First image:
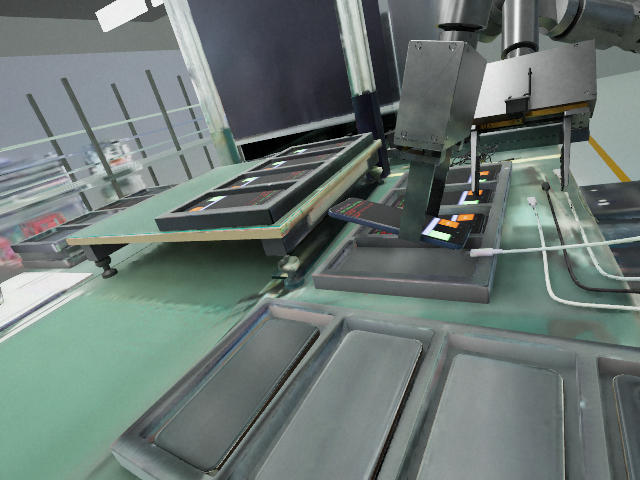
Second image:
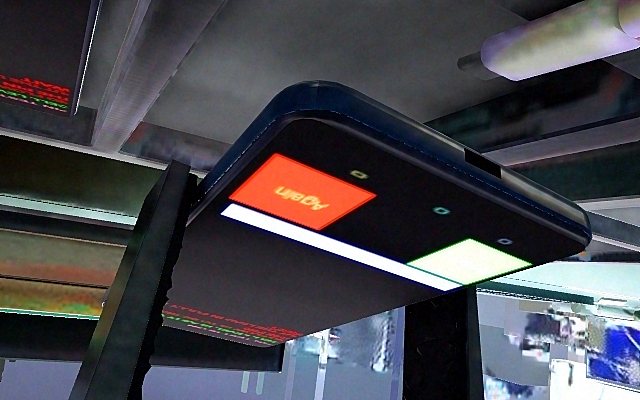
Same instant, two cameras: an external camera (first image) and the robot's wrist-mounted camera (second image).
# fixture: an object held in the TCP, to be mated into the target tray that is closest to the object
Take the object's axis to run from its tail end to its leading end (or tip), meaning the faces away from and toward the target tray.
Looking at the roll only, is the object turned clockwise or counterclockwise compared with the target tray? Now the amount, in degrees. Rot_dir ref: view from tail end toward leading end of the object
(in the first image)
1 deg clockwise
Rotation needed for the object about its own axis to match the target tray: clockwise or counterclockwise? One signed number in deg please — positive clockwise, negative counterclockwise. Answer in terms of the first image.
-1
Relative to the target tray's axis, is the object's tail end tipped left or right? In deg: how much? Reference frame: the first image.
18 deg right
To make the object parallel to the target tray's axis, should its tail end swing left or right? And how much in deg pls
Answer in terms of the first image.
18 deg left
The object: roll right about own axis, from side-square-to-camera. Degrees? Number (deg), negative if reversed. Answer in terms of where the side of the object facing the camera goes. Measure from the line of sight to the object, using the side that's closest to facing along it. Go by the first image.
-14
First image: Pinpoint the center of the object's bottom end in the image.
(397, 224)
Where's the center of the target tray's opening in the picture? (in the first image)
(403, 253)
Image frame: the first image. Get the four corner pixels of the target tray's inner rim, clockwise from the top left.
(354, 237), (483, 236), (473, 276), (326, 269)
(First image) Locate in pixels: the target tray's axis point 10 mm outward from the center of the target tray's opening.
(402, 246)
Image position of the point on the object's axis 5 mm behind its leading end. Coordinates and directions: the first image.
(398, 220)
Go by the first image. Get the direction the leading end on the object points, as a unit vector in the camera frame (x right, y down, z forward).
[-0.08, 0.91, 0.41]
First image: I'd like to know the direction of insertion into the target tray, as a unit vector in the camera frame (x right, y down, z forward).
[0.24, 0.89, 0.39]
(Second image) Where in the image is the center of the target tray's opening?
(302, 137)
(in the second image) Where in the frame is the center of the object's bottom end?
(277, 261)
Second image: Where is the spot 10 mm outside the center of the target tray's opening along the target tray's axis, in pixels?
(298, 168)
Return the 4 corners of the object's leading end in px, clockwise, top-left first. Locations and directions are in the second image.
(307, 56), (599, 209), (267, 329), (105, 289)
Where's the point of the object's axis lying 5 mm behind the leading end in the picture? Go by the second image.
(275, 277)
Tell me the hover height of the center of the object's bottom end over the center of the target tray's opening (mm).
39.6
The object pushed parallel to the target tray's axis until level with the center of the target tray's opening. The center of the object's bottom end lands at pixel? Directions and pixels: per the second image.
(294, 137)
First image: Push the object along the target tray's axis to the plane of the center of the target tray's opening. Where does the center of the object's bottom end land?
(402, 252)
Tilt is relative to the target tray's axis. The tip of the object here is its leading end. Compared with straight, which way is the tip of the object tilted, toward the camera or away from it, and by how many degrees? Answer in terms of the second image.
Away from the camera, 18°
